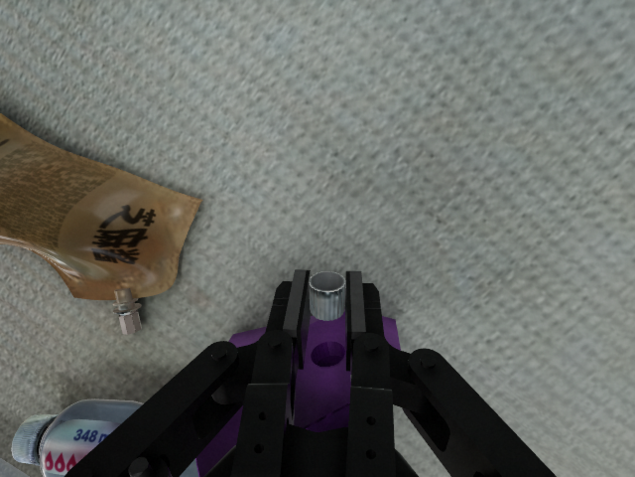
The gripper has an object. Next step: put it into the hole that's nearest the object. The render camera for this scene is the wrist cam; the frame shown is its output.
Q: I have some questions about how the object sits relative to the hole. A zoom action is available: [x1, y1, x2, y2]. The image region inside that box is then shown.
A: [280, 270, 410, 400]
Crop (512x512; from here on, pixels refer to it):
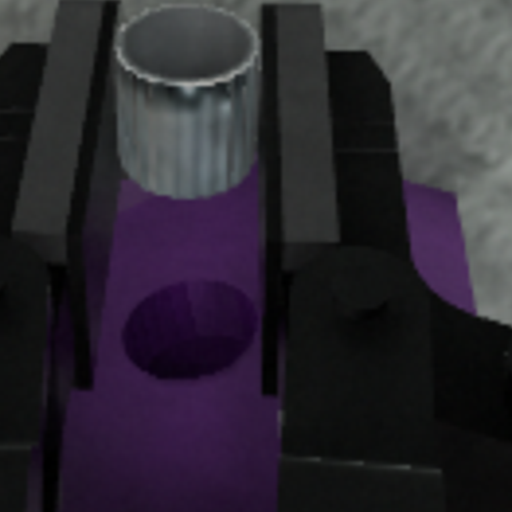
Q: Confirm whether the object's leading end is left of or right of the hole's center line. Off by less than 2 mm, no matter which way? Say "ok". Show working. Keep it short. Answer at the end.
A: Leading end at (187, 159), hole at (189, 327)
Gap along the axis ≈ 27.2 mm
Pushed straight in, it lands at (227, 339)
Its miss has a component of 34.0 px right
Scale that way ≈ 8.3 px/mm
Offset = 34.0 / 8.3 = 4.1 mm
Answer: Right
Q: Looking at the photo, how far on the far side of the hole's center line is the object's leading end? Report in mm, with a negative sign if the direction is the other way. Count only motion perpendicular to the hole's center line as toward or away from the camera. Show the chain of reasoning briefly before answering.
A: Leading end at (187, 159), hole at (189, 327)
Gap along the axis ≈ 27.2 mm
Pushed straight in, it lands at (227, 339)
Its miss has a component of 20.3 px toward the camera
Scale that way ≈ 5.9 px/mm
Offset = 20.3 / 5.9 = 3.4 mm
Answer: -3.4
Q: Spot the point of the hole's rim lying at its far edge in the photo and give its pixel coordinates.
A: (179, 281)
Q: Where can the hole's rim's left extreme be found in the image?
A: (122, 343)
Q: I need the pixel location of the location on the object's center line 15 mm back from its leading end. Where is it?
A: (186, 48)
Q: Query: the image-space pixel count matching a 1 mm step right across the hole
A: 8.2
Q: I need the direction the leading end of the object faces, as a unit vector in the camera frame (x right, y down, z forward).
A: [0.02, 0.88, 0.47]
